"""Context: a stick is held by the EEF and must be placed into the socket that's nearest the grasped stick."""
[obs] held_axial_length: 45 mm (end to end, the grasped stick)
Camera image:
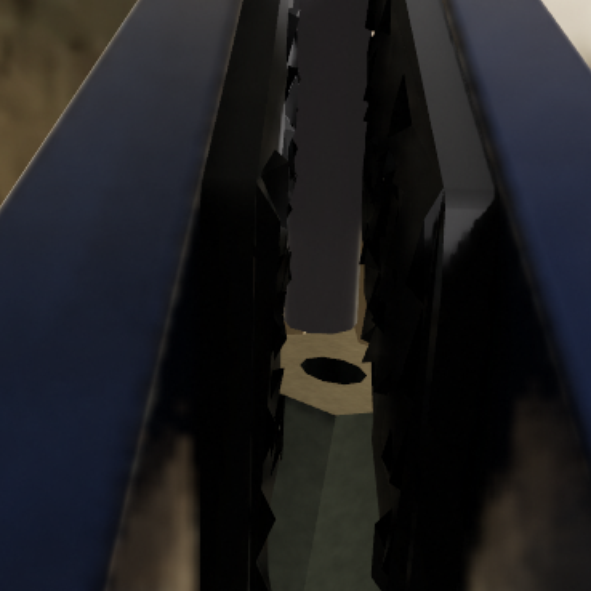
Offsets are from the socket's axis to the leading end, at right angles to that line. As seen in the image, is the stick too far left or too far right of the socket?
Too far left
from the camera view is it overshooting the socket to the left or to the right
to the left
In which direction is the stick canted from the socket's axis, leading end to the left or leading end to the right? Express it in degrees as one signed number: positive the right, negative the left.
7
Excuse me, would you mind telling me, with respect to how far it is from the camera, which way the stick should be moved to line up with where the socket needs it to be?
Farther from the camera
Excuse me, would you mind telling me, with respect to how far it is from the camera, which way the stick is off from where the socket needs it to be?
Too near the camera
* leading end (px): (320, 321)
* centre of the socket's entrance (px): (333, 370)
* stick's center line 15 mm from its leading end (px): (328, 140)
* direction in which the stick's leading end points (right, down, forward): [-0.03, 0.98, 0.21]
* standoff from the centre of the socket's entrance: 1.06 cm
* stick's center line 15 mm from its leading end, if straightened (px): (351, 143)
